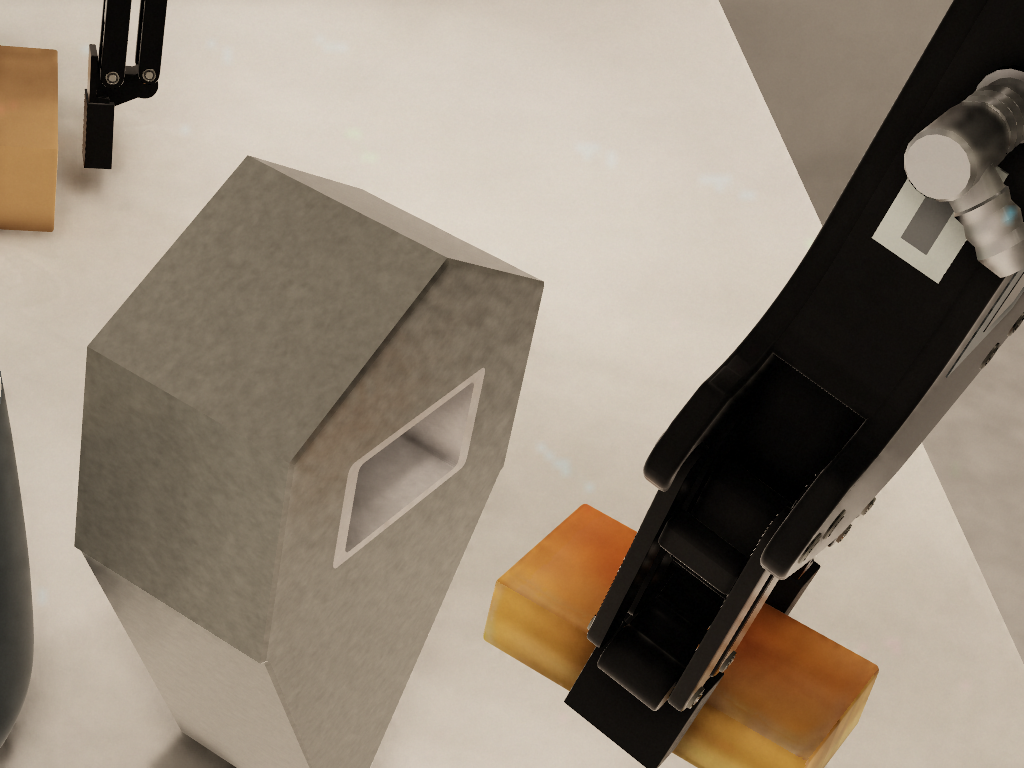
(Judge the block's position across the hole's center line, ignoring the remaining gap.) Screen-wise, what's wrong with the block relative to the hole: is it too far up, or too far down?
It's too far down on the screen.
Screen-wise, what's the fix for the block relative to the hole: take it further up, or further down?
Take it further up on the screen.
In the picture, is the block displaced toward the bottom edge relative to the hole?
Yes
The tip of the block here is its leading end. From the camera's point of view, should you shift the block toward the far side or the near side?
The near side
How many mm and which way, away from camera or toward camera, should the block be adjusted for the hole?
4 mm toward the camera.
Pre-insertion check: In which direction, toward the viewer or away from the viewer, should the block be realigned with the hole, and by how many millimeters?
Toward the viewer, 4 mm
